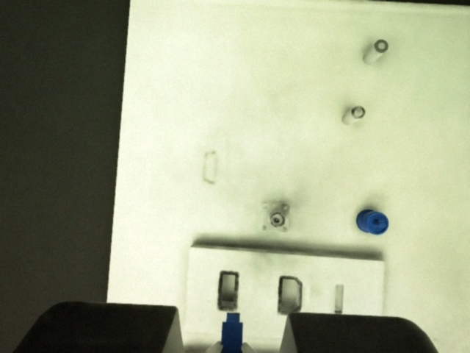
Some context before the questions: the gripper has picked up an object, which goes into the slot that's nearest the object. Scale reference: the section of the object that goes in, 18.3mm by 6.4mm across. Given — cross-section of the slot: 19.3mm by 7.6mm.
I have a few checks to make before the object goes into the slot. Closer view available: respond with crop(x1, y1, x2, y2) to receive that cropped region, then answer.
crop(170, 233, 290, 353)
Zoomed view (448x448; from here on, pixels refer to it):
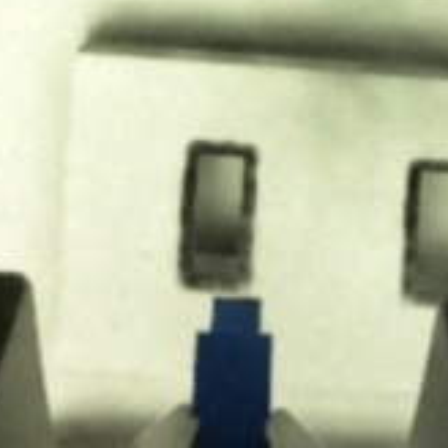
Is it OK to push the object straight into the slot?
Not yet. Tilt the object's tail end 7° toward the camera, pivoting on its leading end. Roll it 3° clockwise, as seen from its tail end. Move the object 5 mm left and 9 mm toward the camera. Then guide it straight in.
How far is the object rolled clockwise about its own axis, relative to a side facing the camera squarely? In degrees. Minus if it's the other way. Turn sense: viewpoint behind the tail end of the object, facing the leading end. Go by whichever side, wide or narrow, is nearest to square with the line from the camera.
-3
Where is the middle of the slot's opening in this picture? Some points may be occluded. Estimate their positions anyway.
(217, 216)
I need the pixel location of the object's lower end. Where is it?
(236, 363)
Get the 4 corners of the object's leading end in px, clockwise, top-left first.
(213, 296), (261, 298), (258, 429), (211, 427)
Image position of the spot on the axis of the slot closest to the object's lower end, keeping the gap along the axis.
(207, 289)
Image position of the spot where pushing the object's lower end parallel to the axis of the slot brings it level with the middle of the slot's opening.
(241, 278)
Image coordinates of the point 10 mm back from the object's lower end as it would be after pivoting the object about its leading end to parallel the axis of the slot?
(234, 399)
